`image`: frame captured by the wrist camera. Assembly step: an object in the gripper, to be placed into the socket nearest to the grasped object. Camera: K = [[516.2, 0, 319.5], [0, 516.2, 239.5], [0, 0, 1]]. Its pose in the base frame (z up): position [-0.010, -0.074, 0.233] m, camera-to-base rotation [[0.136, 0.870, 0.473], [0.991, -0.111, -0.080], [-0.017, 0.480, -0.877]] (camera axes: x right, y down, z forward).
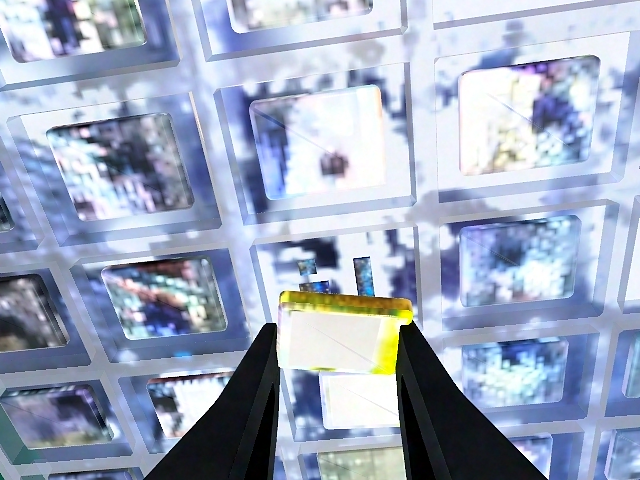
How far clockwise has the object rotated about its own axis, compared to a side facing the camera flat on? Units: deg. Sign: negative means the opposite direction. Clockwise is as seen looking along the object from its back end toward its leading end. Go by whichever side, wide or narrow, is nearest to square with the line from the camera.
+7
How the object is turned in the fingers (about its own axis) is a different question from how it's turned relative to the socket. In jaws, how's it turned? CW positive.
+7°
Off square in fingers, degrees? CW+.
+7°
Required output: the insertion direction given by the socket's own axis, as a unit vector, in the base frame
[0.00, 0.00, -1.00]
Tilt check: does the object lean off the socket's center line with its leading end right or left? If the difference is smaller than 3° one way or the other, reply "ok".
ok
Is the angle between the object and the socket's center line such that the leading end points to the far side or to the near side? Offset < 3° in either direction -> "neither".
near side
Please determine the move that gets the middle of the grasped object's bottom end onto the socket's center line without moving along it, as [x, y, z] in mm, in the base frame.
[0.2, 0.0, 0.0]
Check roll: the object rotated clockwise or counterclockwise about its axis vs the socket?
clockwise
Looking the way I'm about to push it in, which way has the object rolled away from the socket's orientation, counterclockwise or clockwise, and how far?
Clockwise, 13°.
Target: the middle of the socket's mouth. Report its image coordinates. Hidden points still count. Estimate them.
x=339, y=291
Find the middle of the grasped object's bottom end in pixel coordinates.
x=340, y=326
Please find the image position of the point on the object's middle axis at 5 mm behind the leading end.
x=341, y=342
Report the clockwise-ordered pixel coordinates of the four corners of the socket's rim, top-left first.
x=247, y=245, x=418, y=226, x=423, y=333, x=271, y=348
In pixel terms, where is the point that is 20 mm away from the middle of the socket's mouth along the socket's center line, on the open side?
x=341, y=336
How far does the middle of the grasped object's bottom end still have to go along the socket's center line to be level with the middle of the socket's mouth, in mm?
16.5 mm
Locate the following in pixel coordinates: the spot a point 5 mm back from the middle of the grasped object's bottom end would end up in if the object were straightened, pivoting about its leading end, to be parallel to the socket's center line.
x=341, y=339
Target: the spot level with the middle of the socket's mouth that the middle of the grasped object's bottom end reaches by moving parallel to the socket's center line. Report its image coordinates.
x=339, y=290
